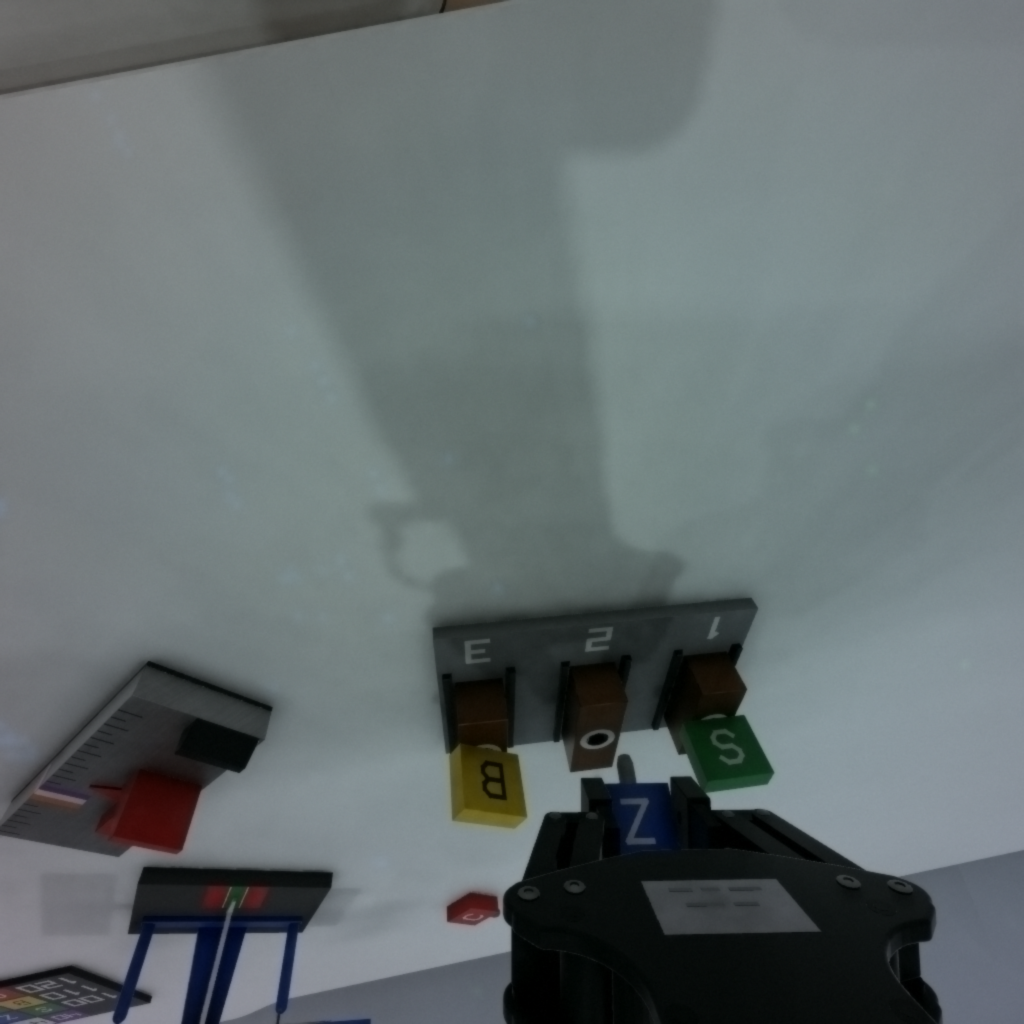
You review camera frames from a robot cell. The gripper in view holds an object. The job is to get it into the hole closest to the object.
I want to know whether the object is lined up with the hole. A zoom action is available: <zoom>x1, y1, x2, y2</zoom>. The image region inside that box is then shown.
<zoom>520, 630, 730, 840</zoom>
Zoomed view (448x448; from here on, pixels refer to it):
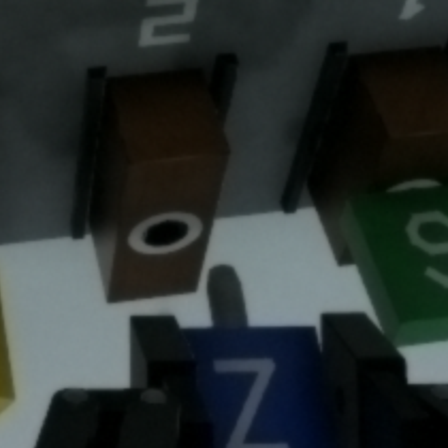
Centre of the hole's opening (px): (165, 233)
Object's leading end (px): (221, 269)
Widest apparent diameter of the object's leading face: 30 px
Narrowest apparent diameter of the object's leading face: 12 px
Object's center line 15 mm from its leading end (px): (236, 362)
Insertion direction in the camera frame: [-0.13, -0.60, 0.79]
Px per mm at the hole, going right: 5.4
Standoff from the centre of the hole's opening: 12.6 mm
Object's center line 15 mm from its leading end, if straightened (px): (248, 357)
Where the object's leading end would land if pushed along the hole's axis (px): (200, 202)
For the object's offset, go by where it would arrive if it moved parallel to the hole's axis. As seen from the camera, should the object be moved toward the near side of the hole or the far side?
far
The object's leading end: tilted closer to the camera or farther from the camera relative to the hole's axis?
Closer
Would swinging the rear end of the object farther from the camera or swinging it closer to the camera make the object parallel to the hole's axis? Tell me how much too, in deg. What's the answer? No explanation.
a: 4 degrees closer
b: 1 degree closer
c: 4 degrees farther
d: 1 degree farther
a
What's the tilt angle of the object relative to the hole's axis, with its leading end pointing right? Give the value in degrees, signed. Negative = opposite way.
8
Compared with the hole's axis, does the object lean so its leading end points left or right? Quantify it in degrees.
8 degrees right
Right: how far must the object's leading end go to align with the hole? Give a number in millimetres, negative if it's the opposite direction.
-7.8
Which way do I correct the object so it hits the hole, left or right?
left
